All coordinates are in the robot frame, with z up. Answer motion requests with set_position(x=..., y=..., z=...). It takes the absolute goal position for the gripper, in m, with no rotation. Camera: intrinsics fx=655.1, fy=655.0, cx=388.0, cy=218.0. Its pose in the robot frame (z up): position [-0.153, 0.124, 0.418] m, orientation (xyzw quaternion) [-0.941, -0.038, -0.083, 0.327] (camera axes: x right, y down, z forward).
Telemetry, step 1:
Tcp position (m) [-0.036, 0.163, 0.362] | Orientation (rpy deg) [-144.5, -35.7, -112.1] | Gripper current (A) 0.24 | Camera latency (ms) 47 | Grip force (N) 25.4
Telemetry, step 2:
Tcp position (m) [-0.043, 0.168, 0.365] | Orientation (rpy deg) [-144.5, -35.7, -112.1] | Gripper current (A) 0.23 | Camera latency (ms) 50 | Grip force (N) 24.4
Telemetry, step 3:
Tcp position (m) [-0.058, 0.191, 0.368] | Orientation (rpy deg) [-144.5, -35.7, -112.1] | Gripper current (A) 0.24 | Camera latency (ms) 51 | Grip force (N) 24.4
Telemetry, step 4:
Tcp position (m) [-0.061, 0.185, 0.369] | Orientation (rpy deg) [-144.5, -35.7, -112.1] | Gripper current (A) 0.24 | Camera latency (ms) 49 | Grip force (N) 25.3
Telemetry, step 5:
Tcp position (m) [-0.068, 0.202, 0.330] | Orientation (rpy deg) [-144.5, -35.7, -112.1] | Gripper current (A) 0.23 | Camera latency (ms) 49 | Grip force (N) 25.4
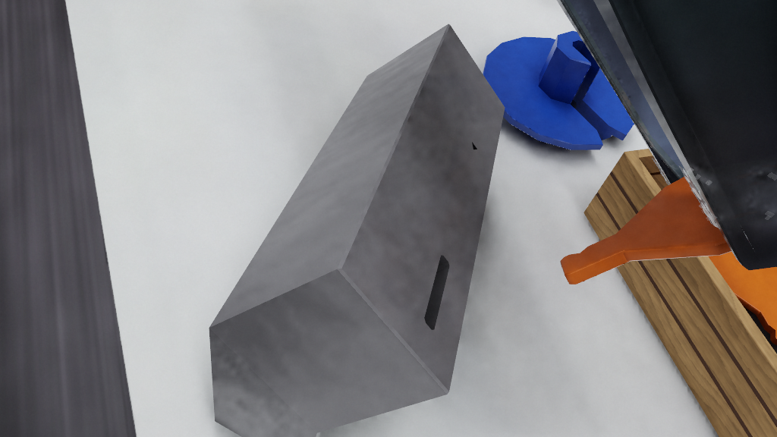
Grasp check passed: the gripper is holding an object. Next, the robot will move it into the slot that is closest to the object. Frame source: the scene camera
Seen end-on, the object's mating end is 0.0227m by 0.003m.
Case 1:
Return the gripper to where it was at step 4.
set_position(x=-0.061, y=0.185, z=0.369)
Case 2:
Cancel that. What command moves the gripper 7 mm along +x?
set_position(x=-0.061, y=0.202, z=0.330)
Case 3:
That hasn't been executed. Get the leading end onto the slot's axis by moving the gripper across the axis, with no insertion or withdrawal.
set_position(x=-0.071, y=0.207, z=0.332)
